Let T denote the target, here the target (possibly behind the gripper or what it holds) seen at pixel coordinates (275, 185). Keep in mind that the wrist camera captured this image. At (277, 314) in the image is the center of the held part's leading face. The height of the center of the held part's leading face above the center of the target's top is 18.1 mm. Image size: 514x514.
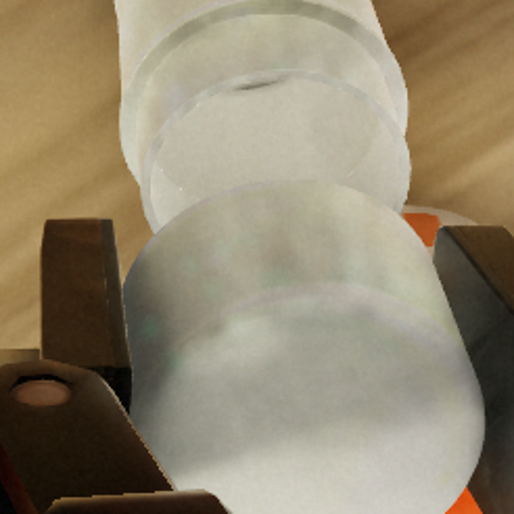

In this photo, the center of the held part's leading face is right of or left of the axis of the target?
Left
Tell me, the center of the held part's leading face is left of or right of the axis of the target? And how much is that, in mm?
Left, 2.6 mm
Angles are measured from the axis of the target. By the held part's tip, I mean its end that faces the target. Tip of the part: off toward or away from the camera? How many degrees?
Away, 3.8°
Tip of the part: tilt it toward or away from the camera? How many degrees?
Toward, 3.8°
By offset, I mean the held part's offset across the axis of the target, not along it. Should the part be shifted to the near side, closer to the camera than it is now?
Yes
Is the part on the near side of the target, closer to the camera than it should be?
No
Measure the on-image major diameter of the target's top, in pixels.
272 px
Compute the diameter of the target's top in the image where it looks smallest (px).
215 px
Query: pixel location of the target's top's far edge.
(296, 287)
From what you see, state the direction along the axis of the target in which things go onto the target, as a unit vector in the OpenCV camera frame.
[0.02, -0.53, 0.85]
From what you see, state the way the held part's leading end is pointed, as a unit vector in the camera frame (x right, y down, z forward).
[0.00, -0.46, 0.89]
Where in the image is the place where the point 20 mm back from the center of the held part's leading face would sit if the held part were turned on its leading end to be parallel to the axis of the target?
(305, 461)
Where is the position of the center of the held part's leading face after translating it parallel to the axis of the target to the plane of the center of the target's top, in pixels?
(255, 206)
